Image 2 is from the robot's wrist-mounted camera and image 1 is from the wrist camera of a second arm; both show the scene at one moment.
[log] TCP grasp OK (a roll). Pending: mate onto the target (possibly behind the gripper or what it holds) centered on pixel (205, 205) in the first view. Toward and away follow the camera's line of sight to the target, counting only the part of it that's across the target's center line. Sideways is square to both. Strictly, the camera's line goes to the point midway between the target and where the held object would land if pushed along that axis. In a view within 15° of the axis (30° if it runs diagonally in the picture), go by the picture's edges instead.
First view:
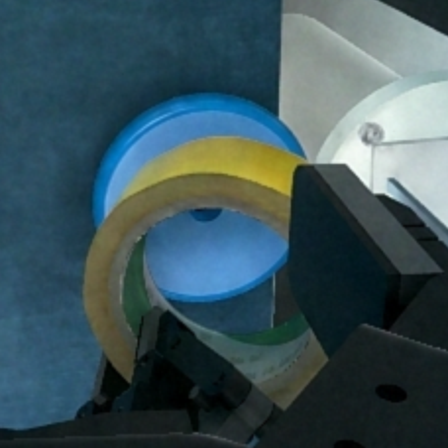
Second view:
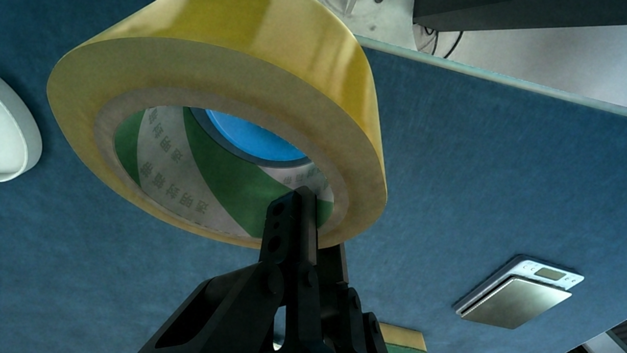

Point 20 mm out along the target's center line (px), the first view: x=215, y=223
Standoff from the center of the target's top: 50.6 mm
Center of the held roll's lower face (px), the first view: x=230, y=254

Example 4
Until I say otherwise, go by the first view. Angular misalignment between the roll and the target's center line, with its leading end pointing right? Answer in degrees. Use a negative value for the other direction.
+18

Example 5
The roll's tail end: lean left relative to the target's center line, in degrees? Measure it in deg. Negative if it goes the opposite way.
+18
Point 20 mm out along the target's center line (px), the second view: x=272, y=100
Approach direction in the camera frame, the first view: [-0.05, -0.27, 0.96]
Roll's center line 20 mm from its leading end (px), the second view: x=252, y=145
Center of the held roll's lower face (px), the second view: x=264, y=116
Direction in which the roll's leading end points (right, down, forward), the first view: [0.33, -0.21, 0.92]
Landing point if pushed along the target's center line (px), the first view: x=205, y=206
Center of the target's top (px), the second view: x=276, y=93
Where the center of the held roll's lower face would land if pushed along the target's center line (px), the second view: x=276, y=94

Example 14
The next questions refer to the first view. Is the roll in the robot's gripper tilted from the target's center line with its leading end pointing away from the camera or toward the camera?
Away

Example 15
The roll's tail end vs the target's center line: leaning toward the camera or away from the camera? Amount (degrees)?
13° toward

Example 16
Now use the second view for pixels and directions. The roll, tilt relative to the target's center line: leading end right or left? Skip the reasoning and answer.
Right

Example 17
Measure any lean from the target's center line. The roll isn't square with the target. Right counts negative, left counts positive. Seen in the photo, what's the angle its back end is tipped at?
8°
